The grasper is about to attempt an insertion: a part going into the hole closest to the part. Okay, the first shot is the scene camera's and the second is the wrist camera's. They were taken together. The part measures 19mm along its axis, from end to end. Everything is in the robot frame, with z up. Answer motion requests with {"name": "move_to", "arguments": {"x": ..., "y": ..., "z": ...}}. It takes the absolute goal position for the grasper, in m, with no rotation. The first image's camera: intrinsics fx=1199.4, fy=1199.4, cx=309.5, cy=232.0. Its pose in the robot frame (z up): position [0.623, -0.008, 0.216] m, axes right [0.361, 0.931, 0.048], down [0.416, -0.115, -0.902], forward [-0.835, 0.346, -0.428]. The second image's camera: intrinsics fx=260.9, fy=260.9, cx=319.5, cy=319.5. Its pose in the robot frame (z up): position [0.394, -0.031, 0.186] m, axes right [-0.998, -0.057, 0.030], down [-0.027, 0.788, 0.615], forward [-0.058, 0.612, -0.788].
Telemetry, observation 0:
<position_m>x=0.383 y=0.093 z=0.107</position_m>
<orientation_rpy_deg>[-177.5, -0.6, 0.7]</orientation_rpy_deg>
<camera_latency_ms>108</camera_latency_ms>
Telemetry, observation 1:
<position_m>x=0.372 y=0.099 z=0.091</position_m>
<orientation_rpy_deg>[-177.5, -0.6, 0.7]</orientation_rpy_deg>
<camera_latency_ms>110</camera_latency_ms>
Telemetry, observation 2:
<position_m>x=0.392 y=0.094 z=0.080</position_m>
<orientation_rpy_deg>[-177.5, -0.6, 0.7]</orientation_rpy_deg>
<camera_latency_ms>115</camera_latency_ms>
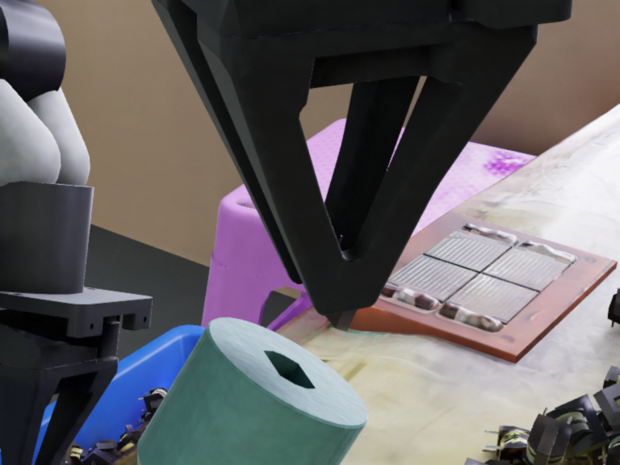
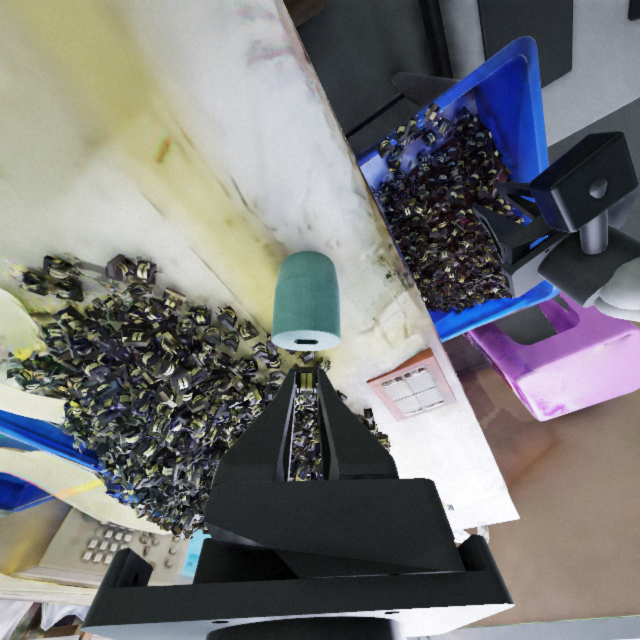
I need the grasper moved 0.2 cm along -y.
{"name": "move_to", "arguments": {"x": 0.392, "y": 0.092, "z": 0.080}}
